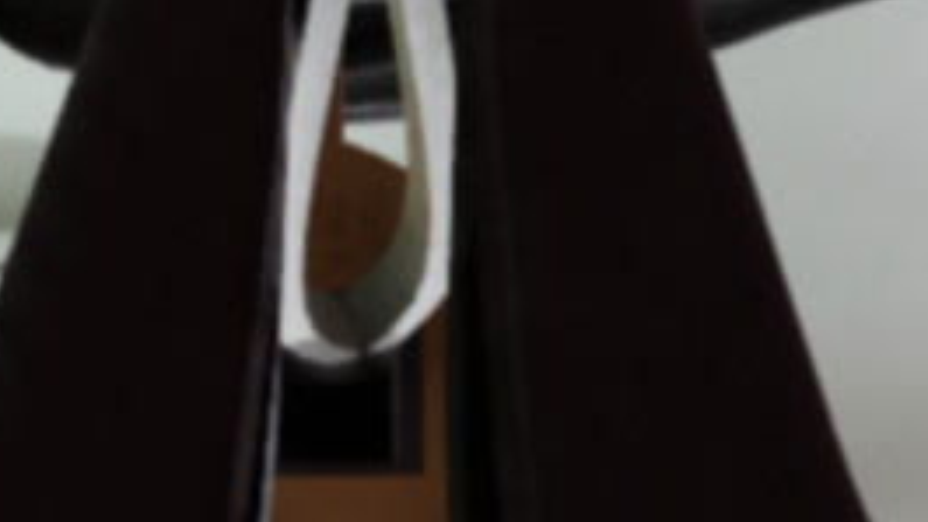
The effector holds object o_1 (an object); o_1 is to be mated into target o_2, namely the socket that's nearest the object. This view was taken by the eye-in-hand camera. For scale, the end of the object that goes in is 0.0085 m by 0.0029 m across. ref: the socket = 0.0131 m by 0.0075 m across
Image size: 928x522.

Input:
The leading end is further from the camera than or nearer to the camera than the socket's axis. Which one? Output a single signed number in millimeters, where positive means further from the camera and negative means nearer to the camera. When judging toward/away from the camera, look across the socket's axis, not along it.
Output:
0.1
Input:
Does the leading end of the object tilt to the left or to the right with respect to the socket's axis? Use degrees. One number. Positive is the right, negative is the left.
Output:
-1
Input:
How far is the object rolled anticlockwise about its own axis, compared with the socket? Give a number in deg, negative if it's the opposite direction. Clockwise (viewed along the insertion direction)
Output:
18
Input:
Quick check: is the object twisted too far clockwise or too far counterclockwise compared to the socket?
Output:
counterclockwise
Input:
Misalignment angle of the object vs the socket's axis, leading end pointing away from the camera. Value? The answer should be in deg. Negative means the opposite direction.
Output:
-7
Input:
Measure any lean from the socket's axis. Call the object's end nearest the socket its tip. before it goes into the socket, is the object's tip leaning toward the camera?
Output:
yes
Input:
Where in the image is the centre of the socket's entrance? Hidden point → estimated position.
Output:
[254, 383]
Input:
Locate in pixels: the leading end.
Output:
[352, 326]
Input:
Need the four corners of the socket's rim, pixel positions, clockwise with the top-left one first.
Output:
[113, 306], [397, 305], [398, 461], [109, 462]
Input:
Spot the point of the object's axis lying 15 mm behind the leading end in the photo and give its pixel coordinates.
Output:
[356, 162]
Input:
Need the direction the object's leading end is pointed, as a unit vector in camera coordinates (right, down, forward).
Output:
[-0.02, 0.48, 0.88]
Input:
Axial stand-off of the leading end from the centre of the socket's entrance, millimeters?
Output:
7.5 mm
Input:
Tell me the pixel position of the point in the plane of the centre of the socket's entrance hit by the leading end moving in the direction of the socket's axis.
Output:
[351, 377]
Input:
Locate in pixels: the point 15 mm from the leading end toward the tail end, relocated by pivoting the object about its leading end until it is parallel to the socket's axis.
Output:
[354, 206]
